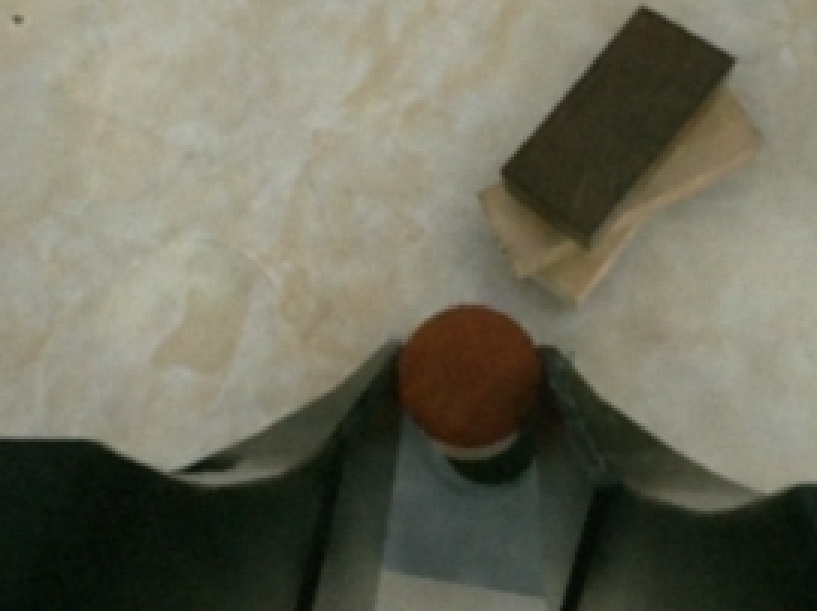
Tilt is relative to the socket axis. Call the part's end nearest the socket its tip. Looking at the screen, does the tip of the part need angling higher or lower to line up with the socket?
Higher
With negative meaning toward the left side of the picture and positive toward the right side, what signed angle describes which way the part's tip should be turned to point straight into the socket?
+9°
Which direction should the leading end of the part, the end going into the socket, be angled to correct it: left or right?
right
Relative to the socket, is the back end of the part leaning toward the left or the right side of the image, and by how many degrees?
Toward the right side, 9 degrees
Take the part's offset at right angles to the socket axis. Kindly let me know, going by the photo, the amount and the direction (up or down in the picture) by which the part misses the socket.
Up, 7.0 mm
